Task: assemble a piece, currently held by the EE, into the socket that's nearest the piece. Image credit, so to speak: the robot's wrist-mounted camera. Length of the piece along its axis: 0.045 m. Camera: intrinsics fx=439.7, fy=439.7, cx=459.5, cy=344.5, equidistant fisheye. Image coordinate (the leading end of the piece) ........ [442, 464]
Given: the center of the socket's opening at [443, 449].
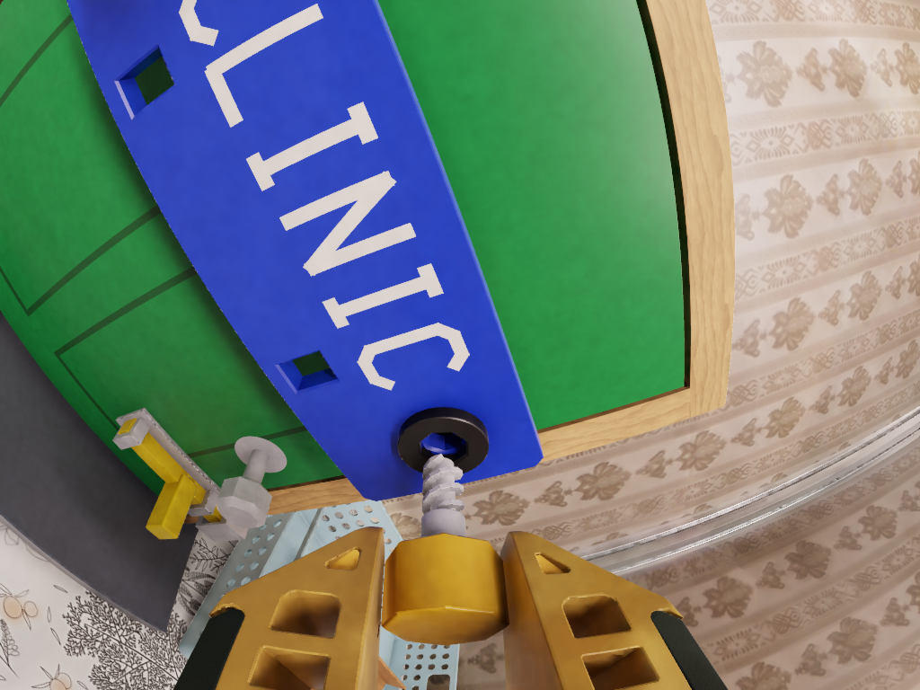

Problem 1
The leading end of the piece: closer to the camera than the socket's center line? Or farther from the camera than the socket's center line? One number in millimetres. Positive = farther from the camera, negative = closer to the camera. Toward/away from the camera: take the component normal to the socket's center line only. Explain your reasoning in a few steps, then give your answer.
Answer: Leading end at [442, 464], socket at [443, 449]
Gap along the axis ≈ 2.7 mm
Pushed straight in, it lands at [442, 456]
Its miss has a component of 6.6 px farther from the camera
Scale that way ≈ 2.44 px/mm
Offset = 6.6 / 2.44 = 2.7 mm
Answer: 2.7
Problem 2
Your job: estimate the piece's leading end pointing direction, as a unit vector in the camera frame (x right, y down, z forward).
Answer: [-0.04, -0.58, 0.82]
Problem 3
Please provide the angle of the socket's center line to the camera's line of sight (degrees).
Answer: 49
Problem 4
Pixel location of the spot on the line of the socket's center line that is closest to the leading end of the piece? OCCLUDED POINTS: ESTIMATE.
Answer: [443, 457]
